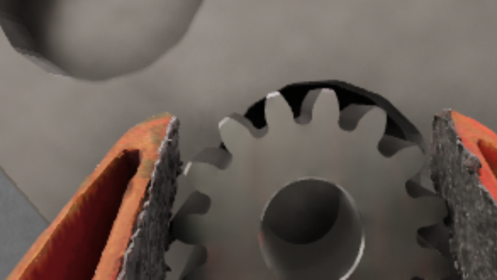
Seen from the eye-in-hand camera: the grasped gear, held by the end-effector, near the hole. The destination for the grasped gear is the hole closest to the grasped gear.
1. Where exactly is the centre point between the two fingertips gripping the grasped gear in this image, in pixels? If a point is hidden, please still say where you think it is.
(303, 160)
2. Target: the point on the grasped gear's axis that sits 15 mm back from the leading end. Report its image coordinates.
(306, 218)
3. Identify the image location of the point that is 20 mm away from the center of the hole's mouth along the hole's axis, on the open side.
(338, 220)
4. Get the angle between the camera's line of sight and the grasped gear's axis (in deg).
11
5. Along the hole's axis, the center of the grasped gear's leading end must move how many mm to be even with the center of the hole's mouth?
Can't tell exactly from nearly end-on: about 0 to 7 mm. A look from the side would help.
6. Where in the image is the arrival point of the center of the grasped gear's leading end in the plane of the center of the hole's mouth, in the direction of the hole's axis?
(299, 199)
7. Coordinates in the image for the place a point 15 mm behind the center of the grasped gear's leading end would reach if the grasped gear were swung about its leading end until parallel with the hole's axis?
(305, 216)
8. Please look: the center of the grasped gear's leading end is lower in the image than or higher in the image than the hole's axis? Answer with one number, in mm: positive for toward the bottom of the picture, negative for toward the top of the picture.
-0.2
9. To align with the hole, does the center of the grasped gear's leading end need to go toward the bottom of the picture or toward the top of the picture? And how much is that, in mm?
0.2 mm down
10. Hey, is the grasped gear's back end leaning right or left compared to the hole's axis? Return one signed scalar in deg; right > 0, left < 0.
0
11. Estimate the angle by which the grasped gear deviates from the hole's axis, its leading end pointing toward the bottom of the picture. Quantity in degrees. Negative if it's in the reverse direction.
-1
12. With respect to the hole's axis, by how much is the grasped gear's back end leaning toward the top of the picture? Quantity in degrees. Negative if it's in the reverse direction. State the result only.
-1
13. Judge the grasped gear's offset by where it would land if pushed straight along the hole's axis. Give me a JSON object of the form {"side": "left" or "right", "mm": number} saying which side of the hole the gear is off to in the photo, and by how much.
{"side": "left", "mm": 5.1}
